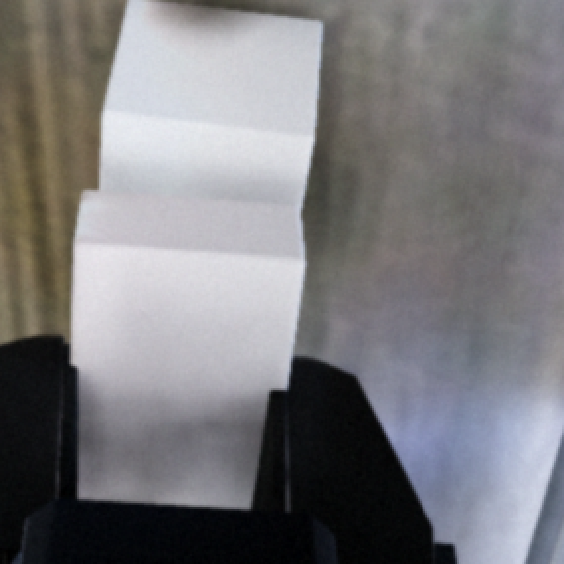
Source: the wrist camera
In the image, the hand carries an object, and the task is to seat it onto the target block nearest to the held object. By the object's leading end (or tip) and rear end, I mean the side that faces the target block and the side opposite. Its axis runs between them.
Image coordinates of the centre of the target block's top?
[190, 283]
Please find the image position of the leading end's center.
[176, 377]
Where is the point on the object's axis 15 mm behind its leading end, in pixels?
[173, 440]
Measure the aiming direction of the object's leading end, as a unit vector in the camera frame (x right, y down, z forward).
[0.02, -0.62, 0.78]
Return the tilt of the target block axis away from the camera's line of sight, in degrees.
43°
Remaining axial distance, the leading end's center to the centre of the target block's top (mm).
19.8 mm
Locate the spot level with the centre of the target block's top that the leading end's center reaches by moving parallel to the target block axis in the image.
[189, 283]
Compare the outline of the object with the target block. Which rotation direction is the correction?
Clockwise
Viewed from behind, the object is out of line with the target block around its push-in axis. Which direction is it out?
Counterclockwise
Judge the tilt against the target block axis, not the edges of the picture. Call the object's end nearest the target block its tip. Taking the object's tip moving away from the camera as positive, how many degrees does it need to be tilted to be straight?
-12°
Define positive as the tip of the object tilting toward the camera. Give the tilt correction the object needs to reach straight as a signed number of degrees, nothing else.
12
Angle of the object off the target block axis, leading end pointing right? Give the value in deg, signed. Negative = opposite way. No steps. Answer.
-3
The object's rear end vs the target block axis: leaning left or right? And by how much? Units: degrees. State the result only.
right, 3°
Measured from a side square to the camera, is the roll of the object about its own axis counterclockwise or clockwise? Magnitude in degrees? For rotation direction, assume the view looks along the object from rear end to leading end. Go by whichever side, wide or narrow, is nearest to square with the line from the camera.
clockwise, 2°
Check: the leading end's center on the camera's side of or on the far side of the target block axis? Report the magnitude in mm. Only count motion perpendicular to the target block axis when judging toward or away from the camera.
far side, 0.2 mm
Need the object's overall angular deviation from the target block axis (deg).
13°
